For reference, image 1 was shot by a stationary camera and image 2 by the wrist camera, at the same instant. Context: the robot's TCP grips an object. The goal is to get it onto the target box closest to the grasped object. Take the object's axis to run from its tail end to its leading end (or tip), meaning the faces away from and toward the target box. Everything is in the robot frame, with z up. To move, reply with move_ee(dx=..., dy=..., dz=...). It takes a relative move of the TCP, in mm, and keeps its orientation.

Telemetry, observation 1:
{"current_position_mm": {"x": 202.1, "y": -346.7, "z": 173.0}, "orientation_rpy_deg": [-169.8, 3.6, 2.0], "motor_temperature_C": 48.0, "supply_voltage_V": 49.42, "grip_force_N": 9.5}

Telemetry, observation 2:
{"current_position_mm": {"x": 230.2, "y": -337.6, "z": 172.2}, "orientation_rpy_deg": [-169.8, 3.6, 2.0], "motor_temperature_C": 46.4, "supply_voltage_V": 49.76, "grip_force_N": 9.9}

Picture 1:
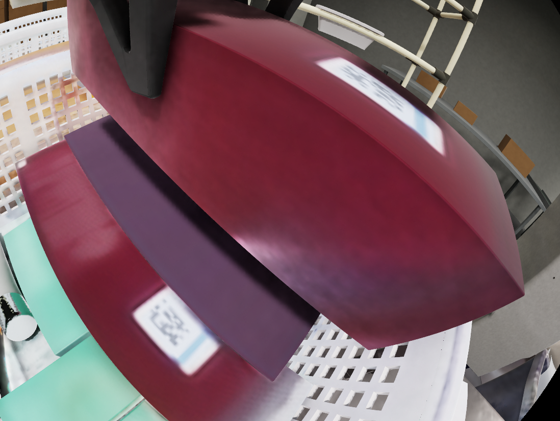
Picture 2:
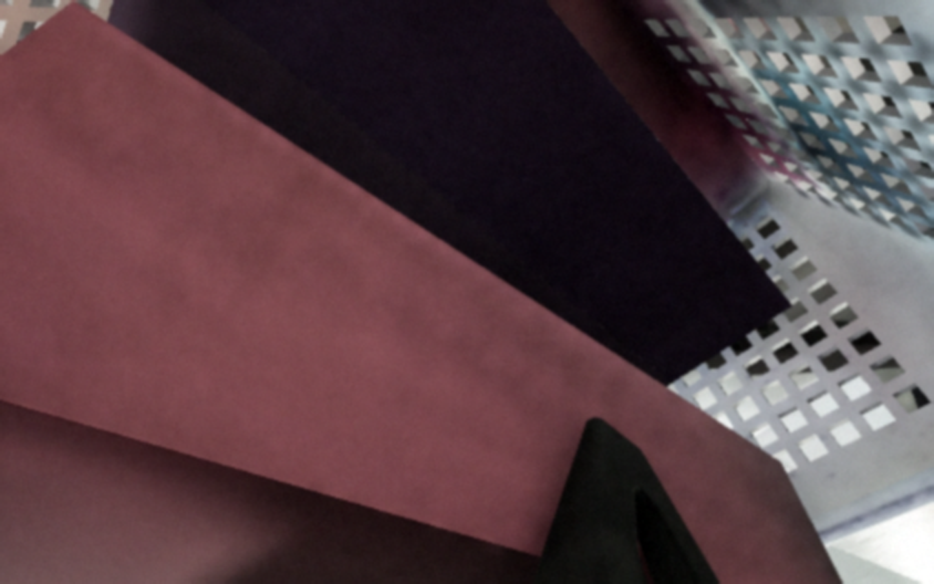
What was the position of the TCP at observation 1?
{"x": 202.1, "y": -346.7, "z": 173.0}
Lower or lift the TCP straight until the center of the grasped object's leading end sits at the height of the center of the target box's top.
move_ee(dx=0.0, dy=0.0, dz=-47.8)
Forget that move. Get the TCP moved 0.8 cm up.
move_ee(dx=0.0, dy=0.0, dz=8.0)
